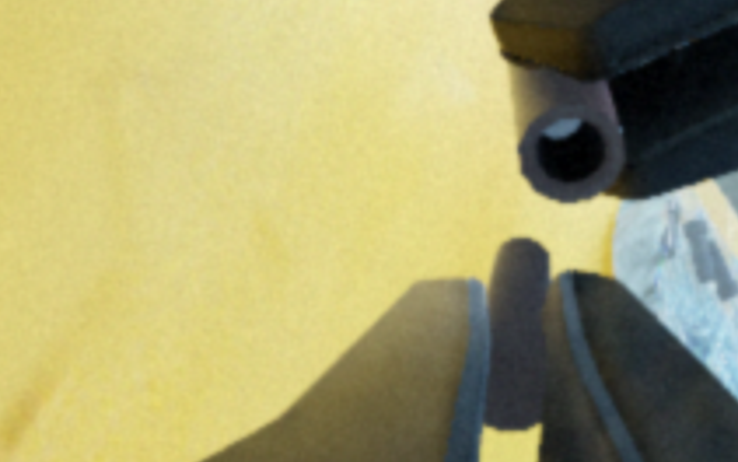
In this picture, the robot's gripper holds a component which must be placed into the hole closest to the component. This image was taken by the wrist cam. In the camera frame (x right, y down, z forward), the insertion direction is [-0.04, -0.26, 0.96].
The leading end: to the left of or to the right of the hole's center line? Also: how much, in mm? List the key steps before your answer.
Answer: Leading end at (522, 261), hole at (571, 154)
Gap along the axis ≈ 1.4 mm
Pushed straight in, it lands at (521, 253)
Its miss has a component of 61.2 px left
Scale that way ≈ 12.61 px/mm
Offset = 61.2 / 12.61 = 4.9 mm
Answer: Left, 4.9 mm
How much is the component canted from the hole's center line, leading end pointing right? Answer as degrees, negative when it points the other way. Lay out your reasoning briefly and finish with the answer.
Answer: Leading end at (522, 261)
10 mm back along its center line: (514, 339)
If it were straight, that would be at (527, 328)
The difference has a component of 13.7 px left
At about 13.88 px/mm, that's 13.7 / 13.88 = 1.0 mm
Its tail end leans asin(1.0 / 10) = 6° that way, so its leading end points right
Answer: +6
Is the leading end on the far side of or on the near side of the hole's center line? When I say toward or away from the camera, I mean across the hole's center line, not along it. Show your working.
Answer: Leading end at (522, 261), hole at (571, 154)
Gap along the axis ≈ 1.4 mm
Pushed straight in, it lands at (521, 253)
Its miss has a component of 92.2 px to the far side
Scale that way ≈ 11.56 px/mm
Offset = 92.2 / 11.56 = 8.0 mm
Answer: Far side
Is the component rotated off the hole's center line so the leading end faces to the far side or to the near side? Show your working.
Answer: Leading end at (522, 261)
10 mm back along its center line: (514, 339)
If it were straight, that would be at (527, 328)
The difference has a component of 10.1 px to the far side
At about 12.39 px/mm, that's 10.1 / 12.39 = 0.8 mm
Its tail end leans asin(0.8 / 10) = 5° that way, so its leading end points to the near side
Answer: Near side
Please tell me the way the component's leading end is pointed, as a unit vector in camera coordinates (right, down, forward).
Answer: [0.05, -0.35, 0.94]
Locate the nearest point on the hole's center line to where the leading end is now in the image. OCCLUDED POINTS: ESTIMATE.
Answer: (573, 161)
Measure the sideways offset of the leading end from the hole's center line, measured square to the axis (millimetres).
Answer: 9.3 mm
